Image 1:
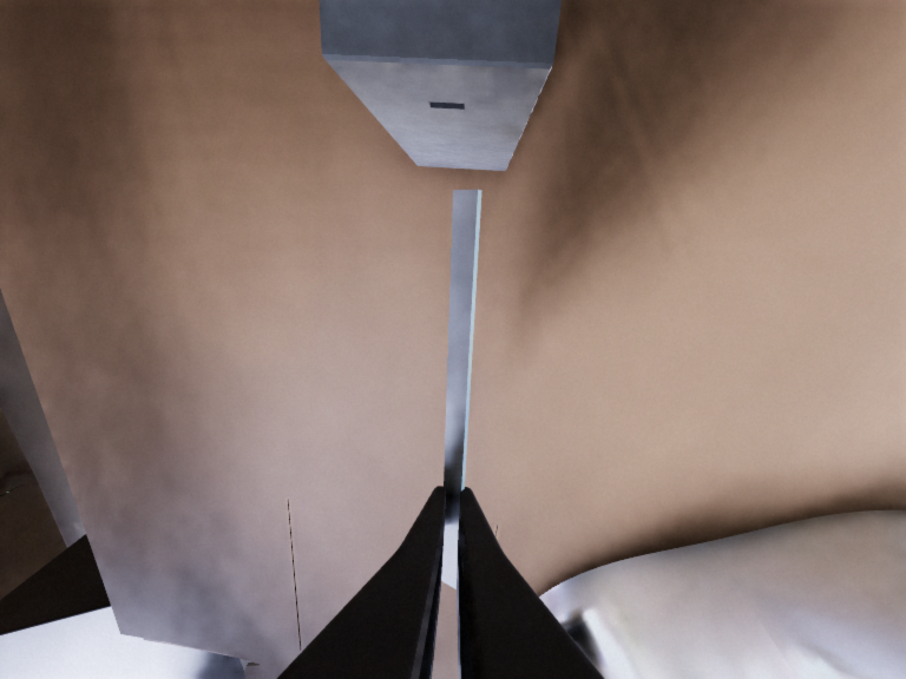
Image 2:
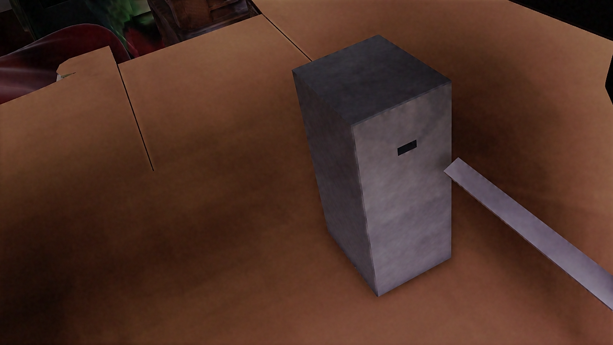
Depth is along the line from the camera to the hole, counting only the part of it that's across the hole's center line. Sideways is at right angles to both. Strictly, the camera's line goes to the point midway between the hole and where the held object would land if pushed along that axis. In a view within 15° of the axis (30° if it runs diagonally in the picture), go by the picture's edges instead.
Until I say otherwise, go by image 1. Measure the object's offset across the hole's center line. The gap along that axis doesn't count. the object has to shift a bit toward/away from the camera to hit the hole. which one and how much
away, 0.6 mm
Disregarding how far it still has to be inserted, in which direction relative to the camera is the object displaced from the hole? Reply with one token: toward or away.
toward
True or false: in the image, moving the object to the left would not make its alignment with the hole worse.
True
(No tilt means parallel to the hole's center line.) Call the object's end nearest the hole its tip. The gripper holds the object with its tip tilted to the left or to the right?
The tip is tilted to the left.
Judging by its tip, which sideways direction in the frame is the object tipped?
Left
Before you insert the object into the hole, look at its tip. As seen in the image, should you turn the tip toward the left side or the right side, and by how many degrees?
The right side, 2 degrees
